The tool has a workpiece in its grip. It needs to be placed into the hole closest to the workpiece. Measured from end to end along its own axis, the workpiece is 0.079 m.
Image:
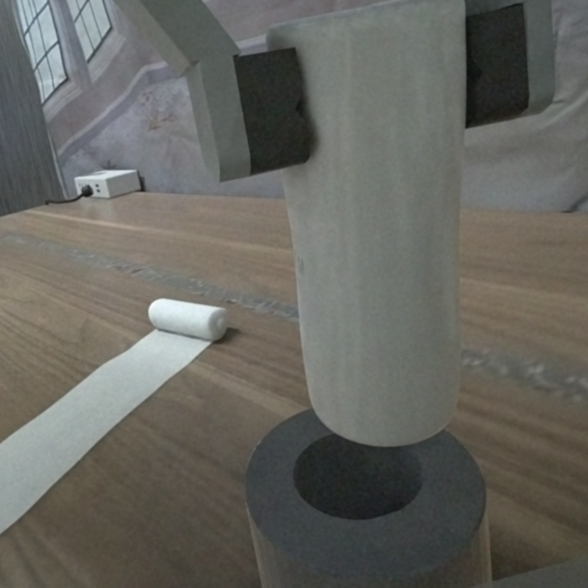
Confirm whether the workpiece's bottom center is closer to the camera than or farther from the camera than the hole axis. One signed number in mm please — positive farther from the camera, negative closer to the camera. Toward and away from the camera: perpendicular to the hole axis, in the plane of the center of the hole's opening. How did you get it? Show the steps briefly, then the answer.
Bottom at (381, 395), hole at (356, 469)
Gap along the axis ≈ 27.8 mm
Pushed straight in, it lands at (393, 500)
Its miss has a component of 30.8 px closer to the camera
Scale that way ≈ 3.19 px/mm
Offset = 30.8 / 3.19 = 9.7 mm
Answer: -9.7
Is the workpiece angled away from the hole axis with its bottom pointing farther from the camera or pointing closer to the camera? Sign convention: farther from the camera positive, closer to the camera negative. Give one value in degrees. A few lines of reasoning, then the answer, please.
If it were straight, the workpiece would be seen about 56° from end-on
It's seen about 47° from end-on
Its tail end leans 56 - 47 = 9° closer to the camera, so its bottom points farther from the camera
Answer: 9
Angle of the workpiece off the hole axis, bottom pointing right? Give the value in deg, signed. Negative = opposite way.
-2
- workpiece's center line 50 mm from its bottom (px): (369, 180)
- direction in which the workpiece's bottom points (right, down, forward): [0.16, 0.92, 0.37]
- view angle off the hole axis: 49 deg
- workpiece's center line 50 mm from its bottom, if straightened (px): (355, 171)
